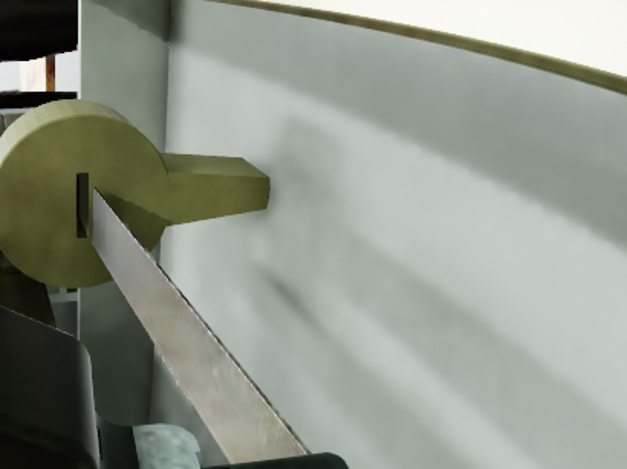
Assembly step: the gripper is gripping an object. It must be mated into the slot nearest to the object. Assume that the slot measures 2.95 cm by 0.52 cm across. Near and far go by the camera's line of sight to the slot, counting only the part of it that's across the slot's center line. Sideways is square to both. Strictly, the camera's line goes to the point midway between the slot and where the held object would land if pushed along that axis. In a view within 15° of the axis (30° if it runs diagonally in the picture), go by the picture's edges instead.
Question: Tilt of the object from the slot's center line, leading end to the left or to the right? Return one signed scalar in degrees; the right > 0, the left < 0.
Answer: -3
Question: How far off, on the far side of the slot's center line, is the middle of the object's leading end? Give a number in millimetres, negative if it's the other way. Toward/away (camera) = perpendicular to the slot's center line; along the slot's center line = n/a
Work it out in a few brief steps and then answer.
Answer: Leading end at [93, 215], slot at [82, 206]
Gap along the axis ≈ 3.4 mm
Pushed straight in, it lands at [92, 212]
Its miss has a component of 10.3 px further from the camera
Scale that way ≈ 2.15 px/mm
Offset = 10.3 / 2.15 = 4.8 mm
Answer: 4.8
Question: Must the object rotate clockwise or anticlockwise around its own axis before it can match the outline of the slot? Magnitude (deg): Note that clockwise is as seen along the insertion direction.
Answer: Anticlockwise, 2°
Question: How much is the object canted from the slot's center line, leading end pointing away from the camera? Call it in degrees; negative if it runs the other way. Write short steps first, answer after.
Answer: If it were straight, the object would be seen about 24° from end-on
It's seen about 24° from end-on
Its rear end leans 24 - 24 = 0°
Answer: 0
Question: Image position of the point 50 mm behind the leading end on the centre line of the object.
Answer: [126, 262]
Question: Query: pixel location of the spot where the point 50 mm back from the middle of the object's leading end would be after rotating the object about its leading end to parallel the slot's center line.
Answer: [121, 268]
